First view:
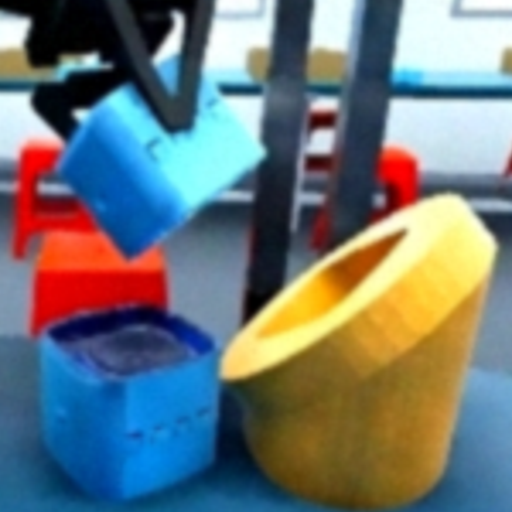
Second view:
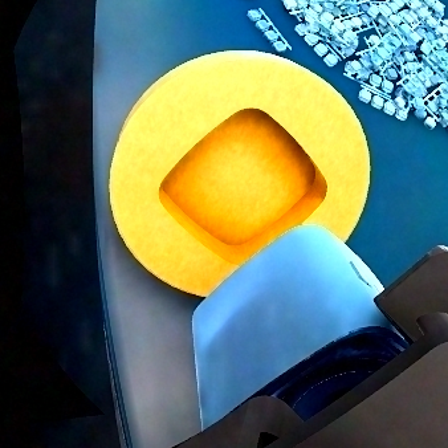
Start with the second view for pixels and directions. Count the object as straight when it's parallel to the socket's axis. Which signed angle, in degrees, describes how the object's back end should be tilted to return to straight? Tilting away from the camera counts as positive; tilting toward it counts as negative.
+2°
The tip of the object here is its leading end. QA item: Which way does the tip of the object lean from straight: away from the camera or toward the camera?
The tip leans 2° away from the camera.
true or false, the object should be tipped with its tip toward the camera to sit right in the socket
true
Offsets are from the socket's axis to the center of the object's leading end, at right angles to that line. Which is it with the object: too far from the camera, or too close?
Too far from the camera, 27.5 mm.
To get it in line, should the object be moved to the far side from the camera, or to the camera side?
To the camera side, 27.5 mm.
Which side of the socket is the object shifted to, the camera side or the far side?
The far side, 27.5 mm.
